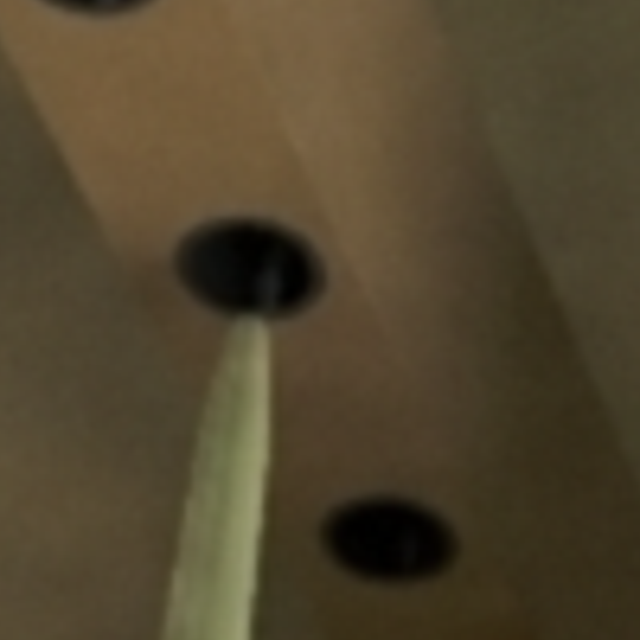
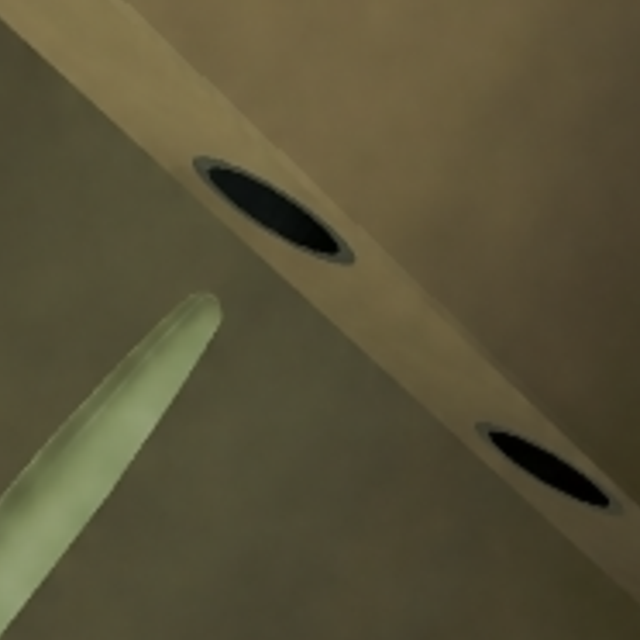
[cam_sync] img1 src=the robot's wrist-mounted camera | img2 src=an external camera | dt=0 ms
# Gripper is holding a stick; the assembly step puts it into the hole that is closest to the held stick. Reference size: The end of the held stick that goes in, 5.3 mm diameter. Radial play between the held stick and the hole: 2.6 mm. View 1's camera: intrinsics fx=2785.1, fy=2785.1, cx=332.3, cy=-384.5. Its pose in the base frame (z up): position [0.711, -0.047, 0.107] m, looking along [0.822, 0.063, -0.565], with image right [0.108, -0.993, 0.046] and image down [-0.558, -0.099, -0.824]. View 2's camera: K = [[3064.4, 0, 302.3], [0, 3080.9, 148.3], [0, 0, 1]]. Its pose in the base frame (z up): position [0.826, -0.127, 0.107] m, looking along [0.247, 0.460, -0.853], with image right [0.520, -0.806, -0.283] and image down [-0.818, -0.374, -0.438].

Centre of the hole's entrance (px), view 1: [250, 270]
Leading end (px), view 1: [249, 324]
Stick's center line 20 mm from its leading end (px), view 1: [229, 465]
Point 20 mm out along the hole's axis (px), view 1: [216, 460]
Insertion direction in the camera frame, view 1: [0.11, -0.56, 0.82]
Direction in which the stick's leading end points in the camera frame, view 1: [0.05, -0.29, 0.96]
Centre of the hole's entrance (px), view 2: [273, 211]
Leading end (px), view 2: [211, 300]
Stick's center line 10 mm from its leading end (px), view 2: [125, 406]
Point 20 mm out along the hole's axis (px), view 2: [117, 458]
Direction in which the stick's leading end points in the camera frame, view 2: [0.55, -0.66, 0.51]
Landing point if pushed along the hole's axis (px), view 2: [274, 201]
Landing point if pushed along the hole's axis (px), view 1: [262, 251]
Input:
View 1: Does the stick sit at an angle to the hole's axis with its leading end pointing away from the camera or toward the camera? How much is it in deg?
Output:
18 degrees away
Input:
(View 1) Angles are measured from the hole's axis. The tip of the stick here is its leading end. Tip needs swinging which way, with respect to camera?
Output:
Toward the camera.
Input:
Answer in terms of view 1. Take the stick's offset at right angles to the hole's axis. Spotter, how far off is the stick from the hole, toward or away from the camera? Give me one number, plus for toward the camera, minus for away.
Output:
+2.5 mm
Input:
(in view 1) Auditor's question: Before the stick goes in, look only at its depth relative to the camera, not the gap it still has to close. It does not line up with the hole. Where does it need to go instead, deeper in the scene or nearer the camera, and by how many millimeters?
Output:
Deeper in the scene, 2.5 mm
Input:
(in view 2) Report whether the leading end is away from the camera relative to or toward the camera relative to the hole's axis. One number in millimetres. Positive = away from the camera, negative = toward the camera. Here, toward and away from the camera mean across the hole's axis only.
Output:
-2.6
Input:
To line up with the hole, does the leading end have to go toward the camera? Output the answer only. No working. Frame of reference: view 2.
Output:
No
